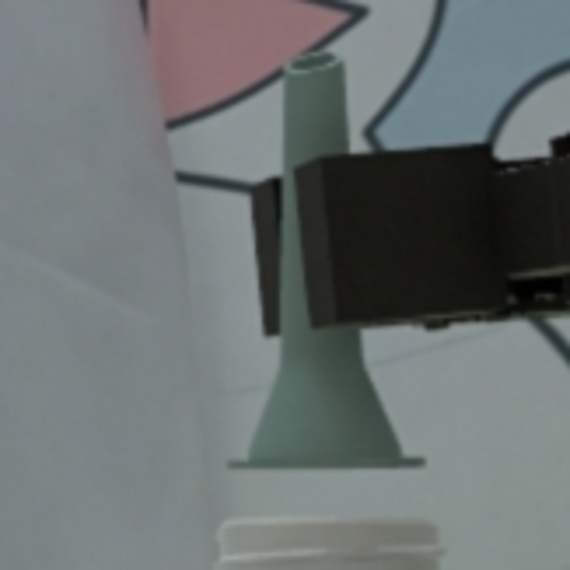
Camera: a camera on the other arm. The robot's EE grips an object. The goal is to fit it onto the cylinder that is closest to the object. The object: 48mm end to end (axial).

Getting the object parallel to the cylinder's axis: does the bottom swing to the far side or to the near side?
Near side
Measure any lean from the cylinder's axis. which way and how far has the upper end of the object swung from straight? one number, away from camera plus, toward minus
-5°
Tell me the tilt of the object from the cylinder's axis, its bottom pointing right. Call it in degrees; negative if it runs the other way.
-1
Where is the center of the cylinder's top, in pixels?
(327, 520)
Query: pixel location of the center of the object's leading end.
(324, 467)
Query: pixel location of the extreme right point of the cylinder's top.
(439, 518)
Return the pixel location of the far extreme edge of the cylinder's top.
(327, 525)
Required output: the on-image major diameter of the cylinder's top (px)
219 px
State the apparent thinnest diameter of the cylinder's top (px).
11 px
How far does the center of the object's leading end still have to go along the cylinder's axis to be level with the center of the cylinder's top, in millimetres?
5.9 mm
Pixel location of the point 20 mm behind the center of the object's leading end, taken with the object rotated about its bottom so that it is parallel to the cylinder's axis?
(317, 294)
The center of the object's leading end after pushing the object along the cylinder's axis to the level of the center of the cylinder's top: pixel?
(326, 520)
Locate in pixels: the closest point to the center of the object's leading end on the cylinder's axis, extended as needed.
(325, 467)
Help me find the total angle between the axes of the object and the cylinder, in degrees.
6°
